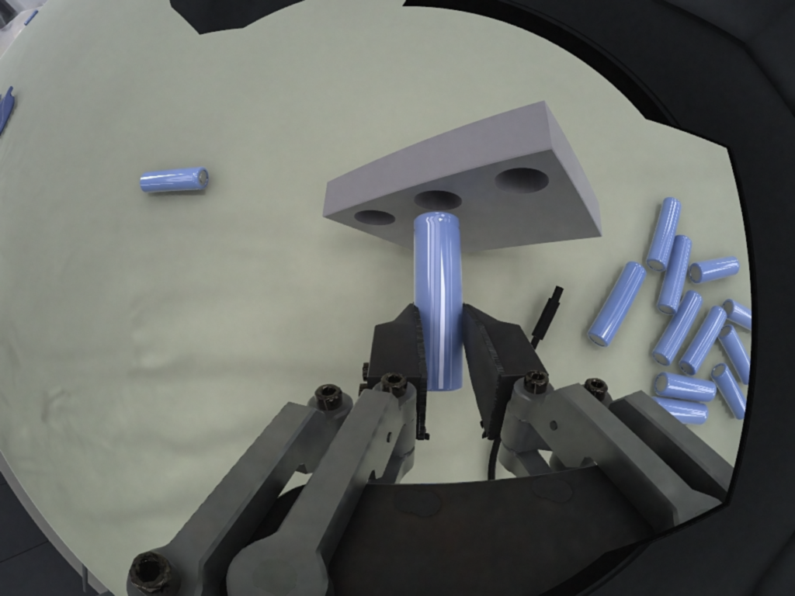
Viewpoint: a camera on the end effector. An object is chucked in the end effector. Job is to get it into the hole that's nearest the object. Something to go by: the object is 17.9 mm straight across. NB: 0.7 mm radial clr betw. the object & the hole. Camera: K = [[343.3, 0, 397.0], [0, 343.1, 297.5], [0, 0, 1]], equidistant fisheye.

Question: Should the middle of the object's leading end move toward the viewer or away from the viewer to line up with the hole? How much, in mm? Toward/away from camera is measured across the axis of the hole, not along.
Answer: 0 mm
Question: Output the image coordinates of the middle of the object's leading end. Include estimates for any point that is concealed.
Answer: (436, 219)
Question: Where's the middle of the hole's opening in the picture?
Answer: (437, 201)
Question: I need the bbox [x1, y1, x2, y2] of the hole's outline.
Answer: [413, 190, 462, 210]
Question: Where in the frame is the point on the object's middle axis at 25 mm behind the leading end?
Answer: (438, 281)
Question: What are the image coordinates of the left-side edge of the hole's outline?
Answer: (413, 200)
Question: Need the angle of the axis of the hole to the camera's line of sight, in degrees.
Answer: 66
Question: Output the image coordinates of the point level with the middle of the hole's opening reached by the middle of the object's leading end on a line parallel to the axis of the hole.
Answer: (437, 201)
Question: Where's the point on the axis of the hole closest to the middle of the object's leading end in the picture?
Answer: (437, 219)
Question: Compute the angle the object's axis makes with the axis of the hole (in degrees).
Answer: 4
